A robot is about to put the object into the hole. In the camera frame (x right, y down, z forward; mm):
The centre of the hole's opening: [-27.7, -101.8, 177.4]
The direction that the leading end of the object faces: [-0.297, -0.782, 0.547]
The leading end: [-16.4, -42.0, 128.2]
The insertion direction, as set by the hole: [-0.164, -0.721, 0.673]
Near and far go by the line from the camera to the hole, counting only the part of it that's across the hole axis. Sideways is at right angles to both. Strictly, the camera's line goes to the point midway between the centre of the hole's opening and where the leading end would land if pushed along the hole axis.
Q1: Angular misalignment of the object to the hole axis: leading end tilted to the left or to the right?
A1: left

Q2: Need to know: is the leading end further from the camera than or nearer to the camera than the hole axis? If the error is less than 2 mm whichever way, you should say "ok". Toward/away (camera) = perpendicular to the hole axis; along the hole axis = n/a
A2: further

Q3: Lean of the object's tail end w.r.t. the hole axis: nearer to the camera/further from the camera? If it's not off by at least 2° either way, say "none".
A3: further

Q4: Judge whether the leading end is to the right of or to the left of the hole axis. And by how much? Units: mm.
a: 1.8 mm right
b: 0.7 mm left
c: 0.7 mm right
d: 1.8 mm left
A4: d
